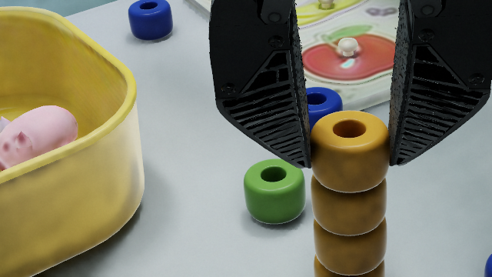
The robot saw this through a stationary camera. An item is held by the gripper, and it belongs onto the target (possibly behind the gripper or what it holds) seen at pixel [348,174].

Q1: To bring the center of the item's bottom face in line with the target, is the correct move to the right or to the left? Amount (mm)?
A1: left, 0.7 mm
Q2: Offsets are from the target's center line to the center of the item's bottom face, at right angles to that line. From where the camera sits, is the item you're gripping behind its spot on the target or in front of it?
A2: In front
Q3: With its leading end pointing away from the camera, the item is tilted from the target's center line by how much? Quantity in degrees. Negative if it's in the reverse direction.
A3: 0
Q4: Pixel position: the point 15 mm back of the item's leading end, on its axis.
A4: (349, 138)
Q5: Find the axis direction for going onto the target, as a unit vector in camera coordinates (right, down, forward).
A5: [0.09, 0.83, 0.55]
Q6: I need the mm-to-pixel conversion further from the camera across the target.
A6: 1.6
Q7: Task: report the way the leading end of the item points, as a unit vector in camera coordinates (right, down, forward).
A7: [0.08, 0.83, 0.55]
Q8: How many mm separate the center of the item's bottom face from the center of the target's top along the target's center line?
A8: 2.4 mm
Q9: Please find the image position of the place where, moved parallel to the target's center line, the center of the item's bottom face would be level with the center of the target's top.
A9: (350, 178)
